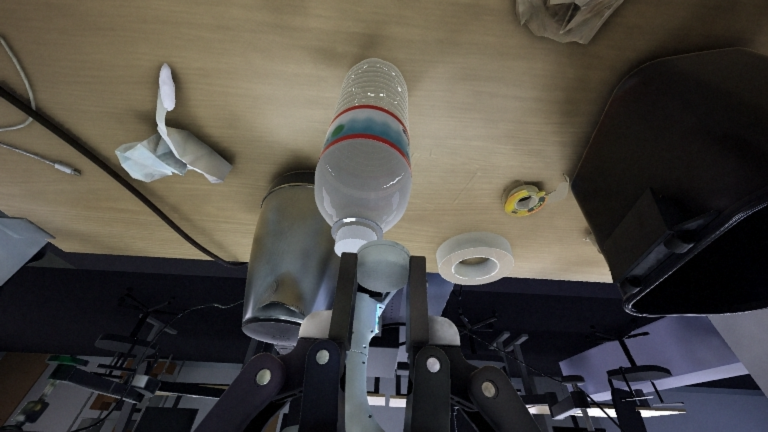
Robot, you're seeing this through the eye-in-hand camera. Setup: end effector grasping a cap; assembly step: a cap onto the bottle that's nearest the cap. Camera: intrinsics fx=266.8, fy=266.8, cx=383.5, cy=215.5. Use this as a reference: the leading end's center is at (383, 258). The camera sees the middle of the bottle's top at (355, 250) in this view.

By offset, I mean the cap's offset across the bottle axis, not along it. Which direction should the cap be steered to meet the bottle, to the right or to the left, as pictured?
It should be steered to the left.
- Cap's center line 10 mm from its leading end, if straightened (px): (382, 276)
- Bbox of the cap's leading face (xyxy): [355, 239, 411, 275]
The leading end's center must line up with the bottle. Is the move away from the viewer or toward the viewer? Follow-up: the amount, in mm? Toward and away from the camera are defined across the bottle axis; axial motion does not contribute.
5.6 mm away
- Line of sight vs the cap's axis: 50°
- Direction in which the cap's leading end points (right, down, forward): [0.04, -0.66, 0.75]
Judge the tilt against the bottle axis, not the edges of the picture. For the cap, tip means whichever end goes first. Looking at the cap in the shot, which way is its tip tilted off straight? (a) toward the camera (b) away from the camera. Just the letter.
b
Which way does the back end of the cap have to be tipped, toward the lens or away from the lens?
Away from the lens
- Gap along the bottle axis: 6.7 mm
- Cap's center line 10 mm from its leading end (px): (382, 274)
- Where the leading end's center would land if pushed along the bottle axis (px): (383, 247)
